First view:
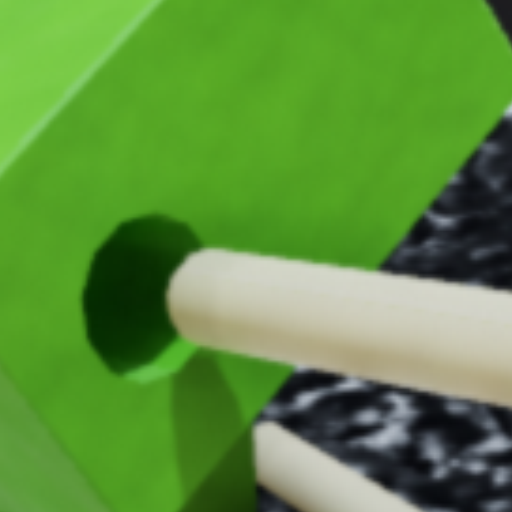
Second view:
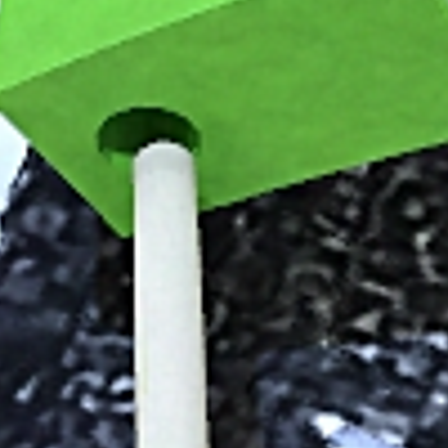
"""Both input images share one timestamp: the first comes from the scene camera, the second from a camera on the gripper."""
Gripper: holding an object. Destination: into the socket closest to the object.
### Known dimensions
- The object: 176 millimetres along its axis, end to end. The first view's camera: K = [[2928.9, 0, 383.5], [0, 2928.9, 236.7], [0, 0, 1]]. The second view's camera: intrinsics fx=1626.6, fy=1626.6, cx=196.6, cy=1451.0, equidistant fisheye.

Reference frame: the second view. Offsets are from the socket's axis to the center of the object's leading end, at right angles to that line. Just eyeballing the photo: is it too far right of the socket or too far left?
It's too far right.
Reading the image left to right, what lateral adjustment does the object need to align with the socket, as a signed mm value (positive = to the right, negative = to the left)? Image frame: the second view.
-2 mm
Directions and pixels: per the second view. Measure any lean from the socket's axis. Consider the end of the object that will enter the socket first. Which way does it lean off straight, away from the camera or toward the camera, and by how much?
Toward the camera, 2°
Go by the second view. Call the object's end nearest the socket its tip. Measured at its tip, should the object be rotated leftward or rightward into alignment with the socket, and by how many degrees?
Rightward, 5°
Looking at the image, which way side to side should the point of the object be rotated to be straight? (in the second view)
Right
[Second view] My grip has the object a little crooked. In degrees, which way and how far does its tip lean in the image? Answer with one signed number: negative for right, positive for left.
5°
